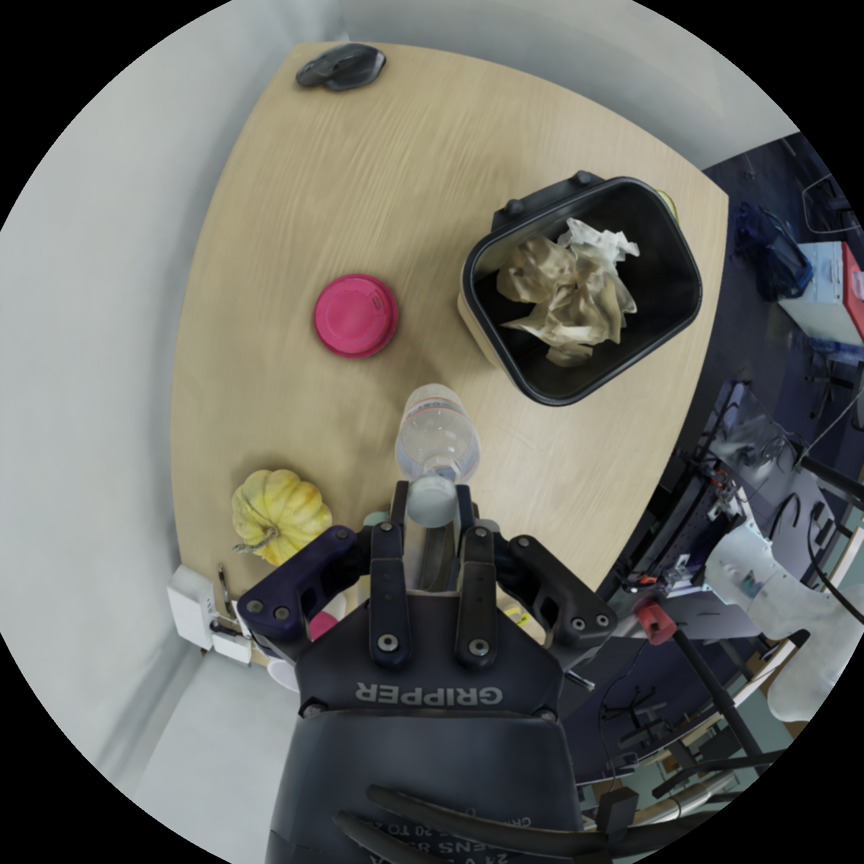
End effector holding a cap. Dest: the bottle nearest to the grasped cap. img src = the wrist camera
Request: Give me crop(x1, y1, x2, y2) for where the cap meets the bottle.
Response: crop(370, 440, 470, 540)
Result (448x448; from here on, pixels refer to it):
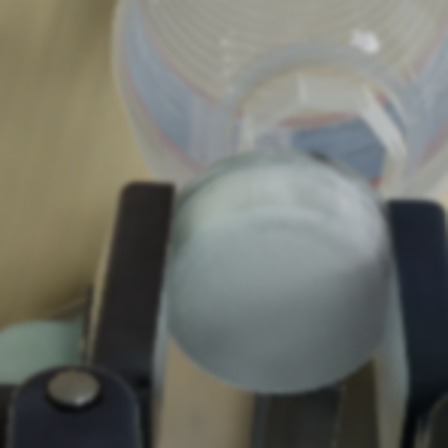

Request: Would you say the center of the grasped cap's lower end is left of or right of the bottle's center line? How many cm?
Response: left, 0.60 cm

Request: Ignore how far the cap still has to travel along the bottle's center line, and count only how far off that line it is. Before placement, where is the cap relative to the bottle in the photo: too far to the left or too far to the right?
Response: It's too far to the left.

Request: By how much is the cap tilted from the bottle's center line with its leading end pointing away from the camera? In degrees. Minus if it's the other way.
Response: -7
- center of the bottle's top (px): (320, 176)
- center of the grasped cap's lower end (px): (278, 247)
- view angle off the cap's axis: 35 degrees
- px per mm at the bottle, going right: 7.4
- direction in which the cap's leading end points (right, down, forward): [0.00, -0.40, 0.92]
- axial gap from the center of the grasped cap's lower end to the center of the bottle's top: 1.98 cm
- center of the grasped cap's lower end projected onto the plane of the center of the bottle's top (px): (275, 179)
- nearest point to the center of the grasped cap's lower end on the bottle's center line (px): (328, 244)
